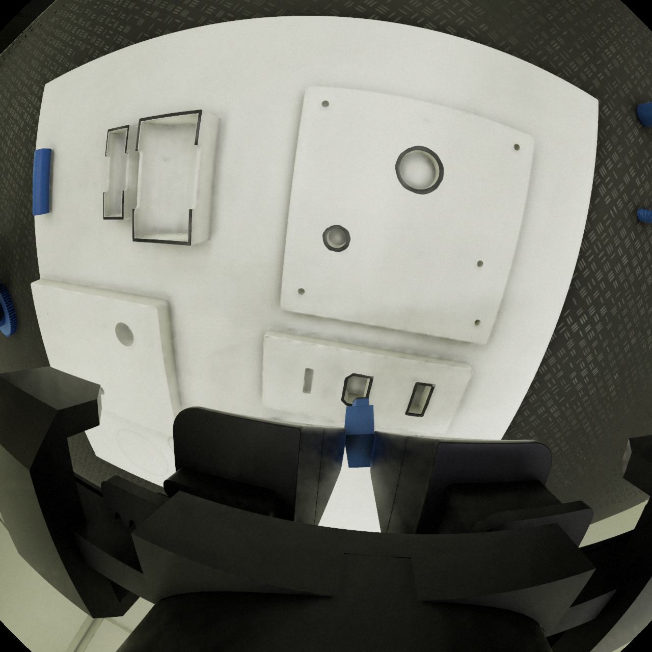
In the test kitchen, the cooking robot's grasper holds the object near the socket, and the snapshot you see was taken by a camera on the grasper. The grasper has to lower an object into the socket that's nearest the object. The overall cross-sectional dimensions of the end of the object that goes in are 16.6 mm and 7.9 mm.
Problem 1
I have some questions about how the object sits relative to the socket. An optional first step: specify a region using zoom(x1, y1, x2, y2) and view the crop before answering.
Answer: zoom(300, 290, 480, 470)
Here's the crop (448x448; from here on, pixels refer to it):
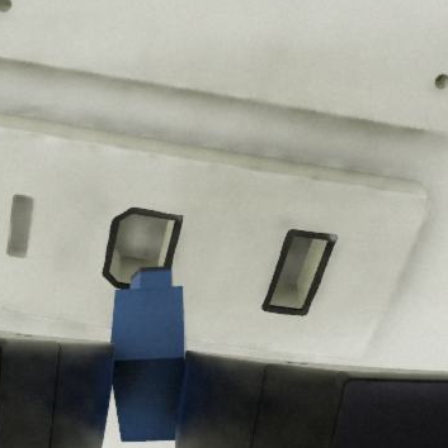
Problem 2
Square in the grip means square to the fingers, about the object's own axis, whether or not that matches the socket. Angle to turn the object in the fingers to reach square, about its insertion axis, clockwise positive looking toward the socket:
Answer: +10°
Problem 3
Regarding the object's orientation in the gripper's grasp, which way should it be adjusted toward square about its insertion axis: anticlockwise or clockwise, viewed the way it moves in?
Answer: Clockwise
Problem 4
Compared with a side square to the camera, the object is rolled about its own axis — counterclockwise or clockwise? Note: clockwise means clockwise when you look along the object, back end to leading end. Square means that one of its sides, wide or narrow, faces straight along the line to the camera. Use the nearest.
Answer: Counterclockwise
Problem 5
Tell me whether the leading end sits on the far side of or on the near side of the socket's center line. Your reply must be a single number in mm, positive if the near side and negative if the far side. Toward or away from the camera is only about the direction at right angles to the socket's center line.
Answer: 5.6
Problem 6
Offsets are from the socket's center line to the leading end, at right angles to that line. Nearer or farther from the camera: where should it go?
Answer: farther
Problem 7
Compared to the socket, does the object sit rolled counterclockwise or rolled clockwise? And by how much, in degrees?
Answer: Counterclockwise, 16°
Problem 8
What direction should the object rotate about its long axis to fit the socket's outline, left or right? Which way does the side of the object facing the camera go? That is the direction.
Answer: Right
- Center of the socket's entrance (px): [140, 252]
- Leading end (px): [154, 300]
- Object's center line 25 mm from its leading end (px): [151, 395]
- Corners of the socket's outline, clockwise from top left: [121, 211], [175, 220], [157, 290], [106, 282]
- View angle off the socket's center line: 36°
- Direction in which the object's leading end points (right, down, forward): [0.11, -0.42, 0.90]
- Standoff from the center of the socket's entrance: 23.7 mm
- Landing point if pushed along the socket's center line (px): [156, 232]
